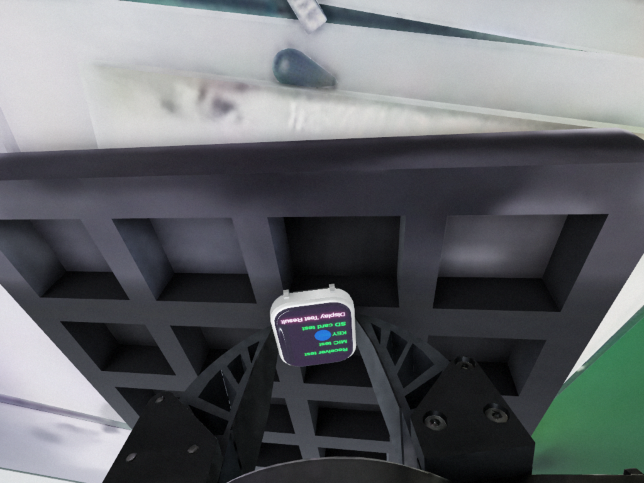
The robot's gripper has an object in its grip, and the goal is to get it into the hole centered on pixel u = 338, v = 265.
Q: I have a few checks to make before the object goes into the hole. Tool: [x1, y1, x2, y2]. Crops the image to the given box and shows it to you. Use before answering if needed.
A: [200, 110, 520, 430]
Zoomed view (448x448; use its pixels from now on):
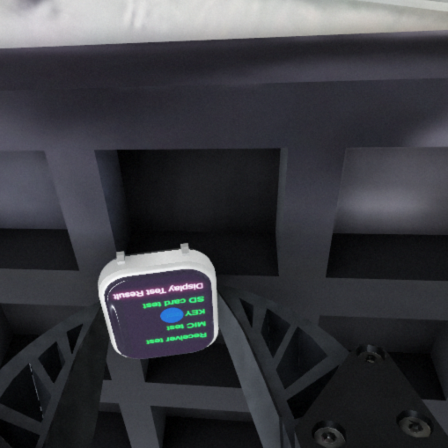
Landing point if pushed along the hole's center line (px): (162, 271)
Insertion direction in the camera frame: [0.11, -0.61, 0.78]
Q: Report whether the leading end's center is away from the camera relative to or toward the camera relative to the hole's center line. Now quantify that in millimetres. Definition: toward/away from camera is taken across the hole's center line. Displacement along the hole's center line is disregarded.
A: 27 mm away
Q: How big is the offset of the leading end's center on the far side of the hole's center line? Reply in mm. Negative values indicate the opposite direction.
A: 27
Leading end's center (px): (159, 291)
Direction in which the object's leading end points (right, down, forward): [-0.09, -0.59, 0.80]
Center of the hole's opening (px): (193, 217)
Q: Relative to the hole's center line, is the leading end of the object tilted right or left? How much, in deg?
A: 12° left
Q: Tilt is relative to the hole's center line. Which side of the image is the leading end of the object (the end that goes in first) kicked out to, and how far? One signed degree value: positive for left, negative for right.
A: 12°
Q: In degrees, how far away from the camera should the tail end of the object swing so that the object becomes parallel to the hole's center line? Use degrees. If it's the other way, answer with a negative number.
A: 3
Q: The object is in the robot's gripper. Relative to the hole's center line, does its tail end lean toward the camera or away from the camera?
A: Toward
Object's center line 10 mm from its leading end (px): (161, 314)
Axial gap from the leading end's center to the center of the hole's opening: 9 mm
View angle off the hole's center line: 42°
